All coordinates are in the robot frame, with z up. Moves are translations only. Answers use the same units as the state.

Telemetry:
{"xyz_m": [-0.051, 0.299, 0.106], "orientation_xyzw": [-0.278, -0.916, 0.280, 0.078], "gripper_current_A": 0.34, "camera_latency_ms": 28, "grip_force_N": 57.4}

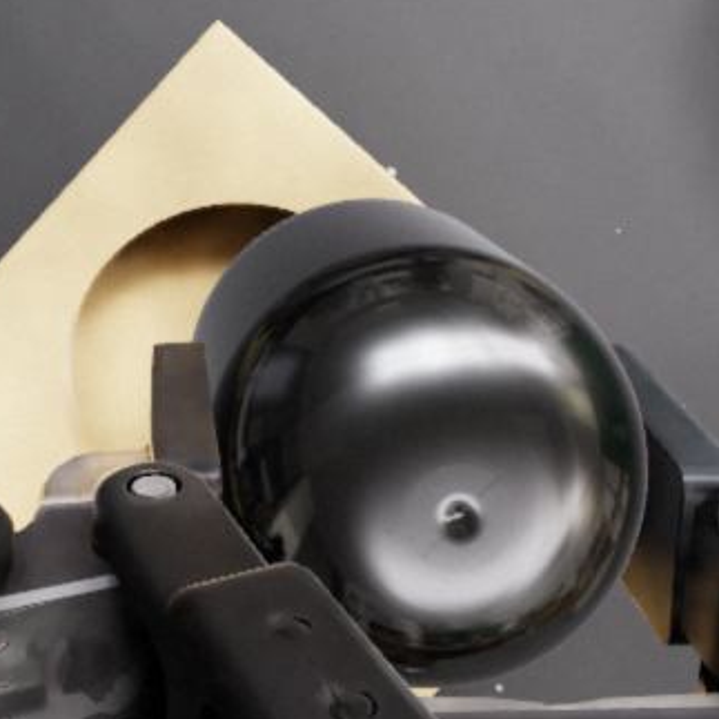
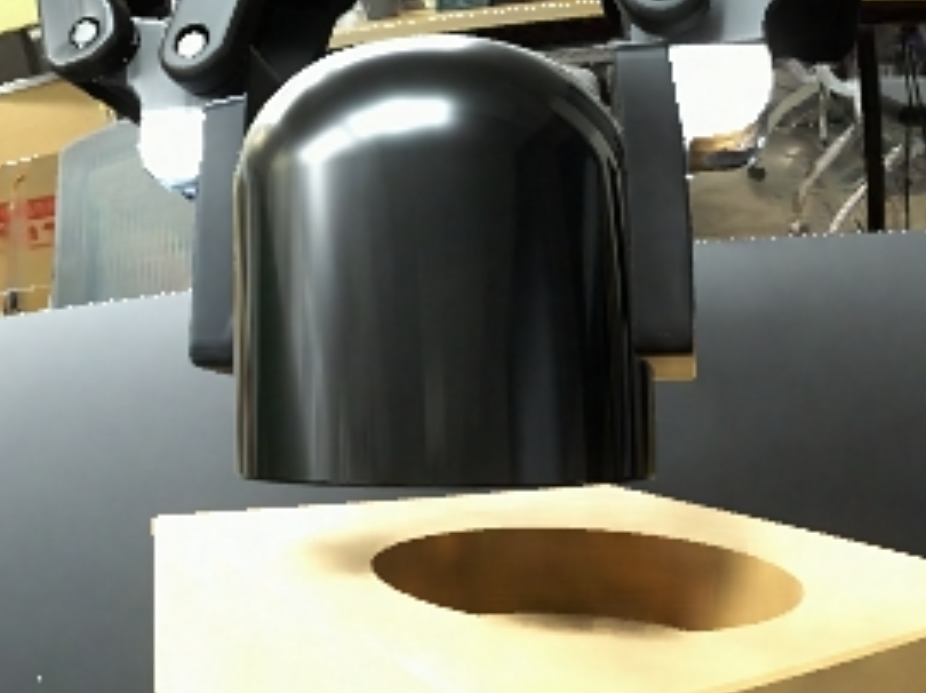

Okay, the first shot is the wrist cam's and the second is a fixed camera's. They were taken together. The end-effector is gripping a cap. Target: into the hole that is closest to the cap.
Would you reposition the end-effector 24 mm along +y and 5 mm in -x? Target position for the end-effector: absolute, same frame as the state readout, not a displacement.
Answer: [-0.056, 0.323, 0.106]
